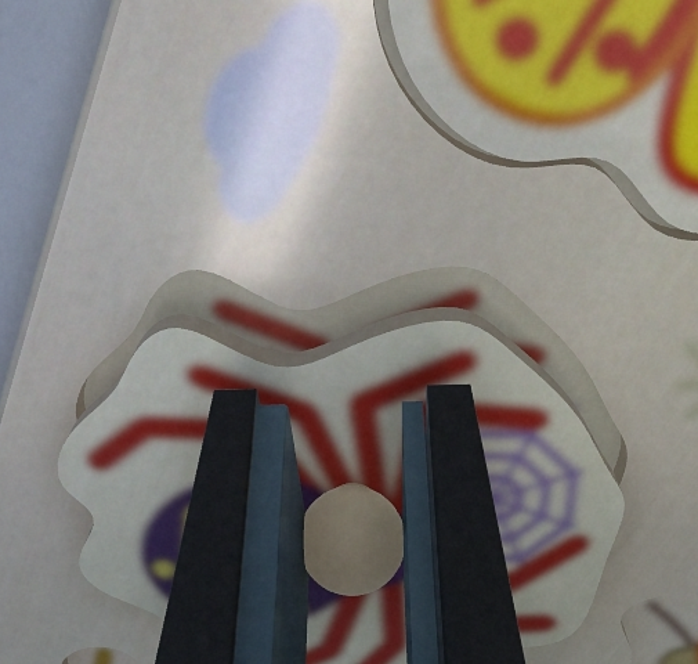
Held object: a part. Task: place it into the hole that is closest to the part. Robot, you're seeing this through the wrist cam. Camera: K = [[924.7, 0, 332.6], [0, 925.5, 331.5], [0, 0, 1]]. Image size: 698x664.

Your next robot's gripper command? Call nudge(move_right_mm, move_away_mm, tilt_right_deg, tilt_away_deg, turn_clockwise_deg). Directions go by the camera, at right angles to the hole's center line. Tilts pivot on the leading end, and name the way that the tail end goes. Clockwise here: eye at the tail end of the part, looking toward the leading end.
nudge(0.7, -3.4, -1, 0, 0)
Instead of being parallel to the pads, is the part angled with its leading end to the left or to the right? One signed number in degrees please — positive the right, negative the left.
0
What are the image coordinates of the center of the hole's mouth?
(346, 474)
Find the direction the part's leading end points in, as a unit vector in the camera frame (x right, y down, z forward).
[0.04, -0.46, 0.89]
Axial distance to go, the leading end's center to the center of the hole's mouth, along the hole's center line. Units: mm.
4 mm
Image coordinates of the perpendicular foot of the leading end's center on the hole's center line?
(344, 491)
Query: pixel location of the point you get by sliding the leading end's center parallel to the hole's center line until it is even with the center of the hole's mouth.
(339, 495)
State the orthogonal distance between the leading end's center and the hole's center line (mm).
3
